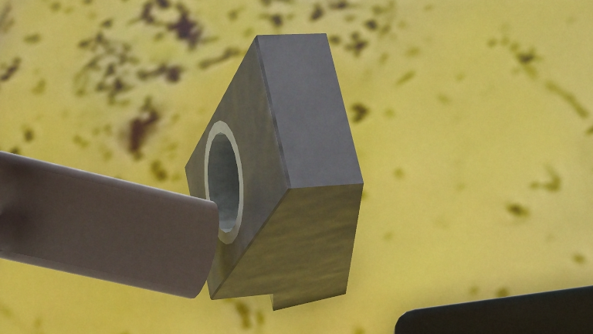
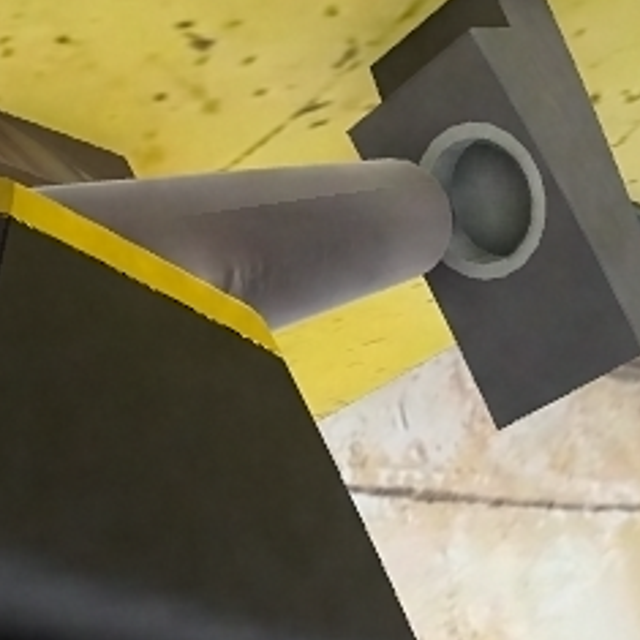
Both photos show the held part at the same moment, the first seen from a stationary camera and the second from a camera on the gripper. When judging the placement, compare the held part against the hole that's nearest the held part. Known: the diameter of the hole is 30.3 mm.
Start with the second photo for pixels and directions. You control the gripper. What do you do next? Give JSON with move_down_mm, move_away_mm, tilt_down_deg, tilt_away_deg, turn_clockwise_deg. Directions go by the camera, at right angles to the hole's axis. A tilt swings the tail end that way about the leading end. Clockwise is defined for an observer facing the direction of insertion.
{"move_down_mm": 0.1, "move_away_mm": -19.8, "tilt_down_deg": 0, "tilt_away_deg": 17, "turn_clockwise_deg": 0}
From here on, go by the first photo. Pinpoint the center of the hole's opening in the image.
(223, 182)
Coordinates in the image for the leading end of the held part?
(201, 250)
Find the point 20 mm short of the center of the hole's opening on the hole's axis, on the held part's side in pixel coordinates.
(159, 186)
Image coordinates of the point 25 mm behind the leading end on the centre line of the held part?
(121, 231)
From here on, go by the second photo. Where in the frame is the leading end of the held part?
(395, 220)
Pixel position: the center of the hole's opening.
(478, 201)
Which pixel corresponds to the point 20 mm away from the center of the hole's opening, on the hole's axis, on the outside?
(435, 211)
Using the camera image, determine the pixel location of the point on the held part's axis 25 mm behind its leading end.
(363, 227)
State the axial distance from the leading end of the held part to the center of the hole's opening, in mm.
8.7 mm
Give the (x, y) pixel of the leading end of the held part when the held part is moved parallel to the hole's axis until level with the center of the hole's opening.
(413, 215)
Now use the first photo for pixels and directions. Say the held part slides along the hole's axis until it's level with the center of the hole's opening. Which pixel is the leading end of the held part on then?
(229, 247)
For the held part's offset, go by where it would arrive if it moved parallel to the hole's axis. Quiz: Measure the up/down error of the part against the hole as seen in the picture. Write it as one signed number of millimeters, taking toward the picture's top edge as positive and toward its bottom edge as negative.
-19.8 mm
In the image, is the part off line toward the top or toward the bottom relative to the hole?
Toward the bottom
